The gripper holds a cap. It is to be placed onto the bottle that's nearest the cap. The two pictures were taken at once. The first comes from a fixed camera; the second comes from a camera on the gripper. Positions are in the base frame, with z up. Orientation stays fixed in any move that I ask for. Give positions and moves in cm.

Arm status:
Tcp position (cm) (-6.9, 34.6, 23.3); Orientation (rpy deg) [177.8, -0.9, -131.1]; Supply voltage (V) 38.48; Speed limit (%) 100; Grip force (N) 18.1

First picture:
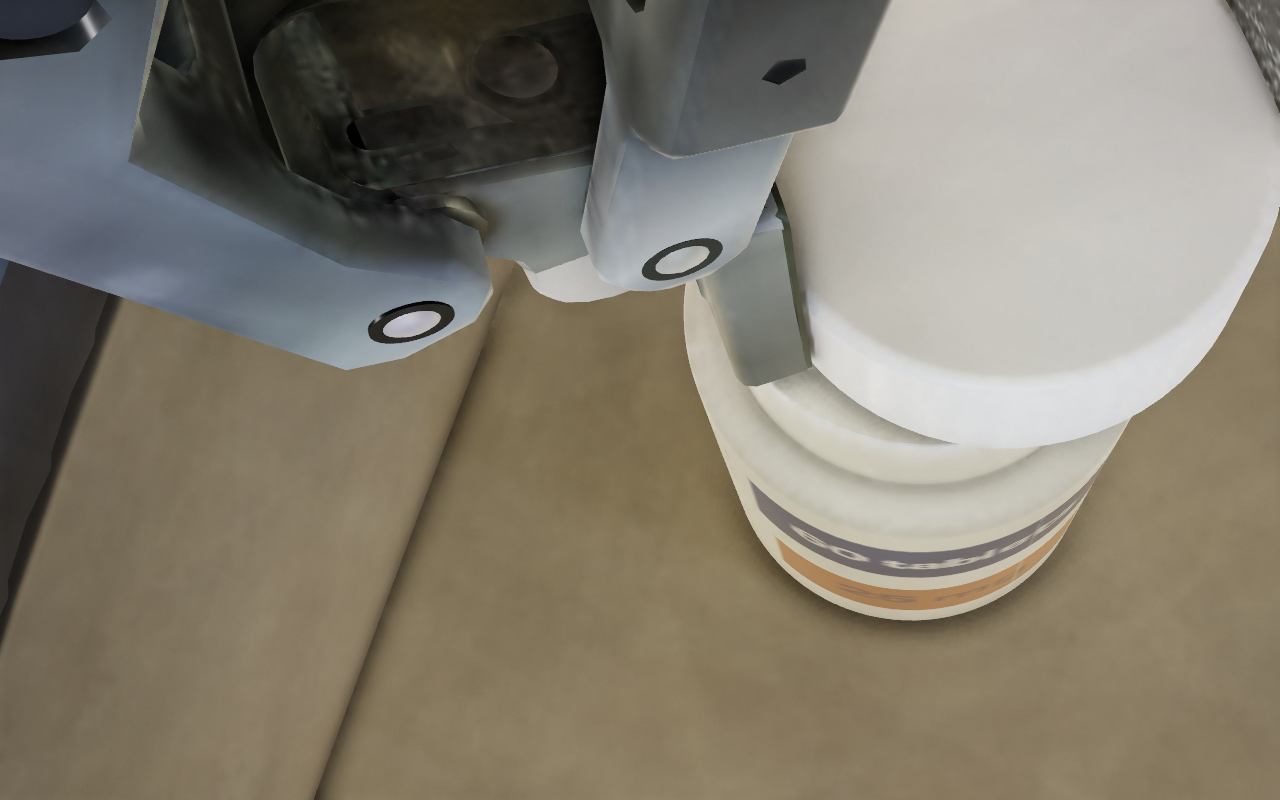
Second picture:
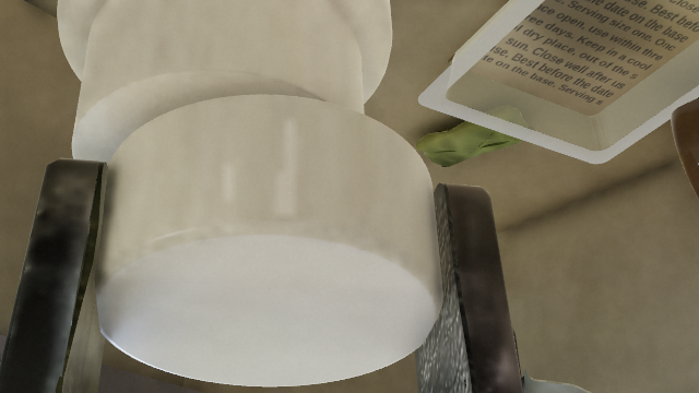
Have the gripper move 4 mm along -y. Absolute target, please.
(-6.9, 34.2, 23.3)
